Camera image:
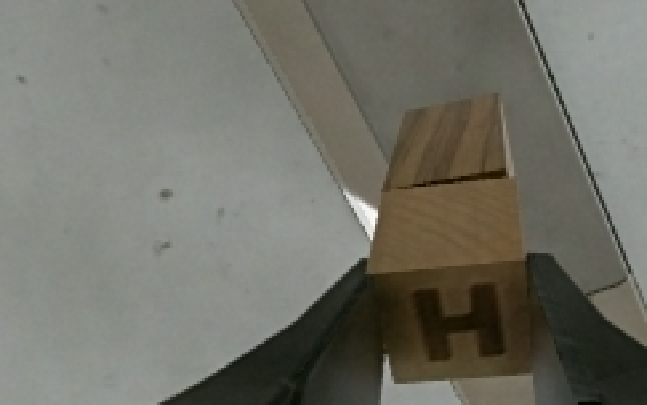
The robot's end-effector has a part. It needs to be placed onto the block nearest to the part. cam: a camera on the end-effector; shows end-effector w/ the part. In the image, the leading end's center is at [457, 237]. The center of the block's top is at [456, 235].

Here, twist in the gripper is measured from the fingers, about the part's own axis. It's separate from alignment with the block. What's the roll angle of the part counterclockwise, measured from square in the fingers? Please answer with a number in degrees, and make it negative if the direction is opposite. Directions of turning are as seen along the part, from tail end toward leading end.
6
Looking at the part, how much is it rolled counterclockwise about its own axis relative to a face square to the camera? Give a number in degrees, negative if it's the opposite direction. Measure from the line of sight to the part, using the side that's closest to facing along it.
9
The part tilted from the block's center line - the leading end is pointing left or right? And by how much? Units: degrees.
1° left
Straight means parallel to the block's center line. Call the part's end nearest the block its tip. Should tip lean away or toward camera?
away
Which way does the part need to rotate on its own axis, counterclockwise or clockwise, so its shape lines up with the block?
Counterclockwise
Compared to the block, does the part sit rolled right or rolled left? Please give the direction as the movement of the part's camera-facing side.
Right
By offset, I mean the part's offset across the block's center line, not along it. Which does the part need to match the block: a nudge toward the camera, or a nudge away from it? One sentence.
It needs a nudge away from the camera.
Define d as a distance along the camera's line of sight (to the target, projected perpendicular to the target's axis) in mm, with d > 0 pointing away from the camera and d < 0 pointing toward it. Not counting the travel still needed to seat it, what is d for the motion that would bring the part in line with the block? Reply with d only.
1.6
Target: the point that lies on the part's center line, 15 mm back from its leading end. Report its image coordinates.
[456, 279]
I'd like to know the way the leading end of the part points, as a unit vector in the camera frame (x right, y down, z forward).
[0.06, -0.55, 0.83]
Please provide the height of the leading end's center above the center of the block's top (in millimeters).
4.2
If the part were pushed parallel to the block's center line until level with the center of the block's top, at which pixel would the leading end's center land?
[457, 229]
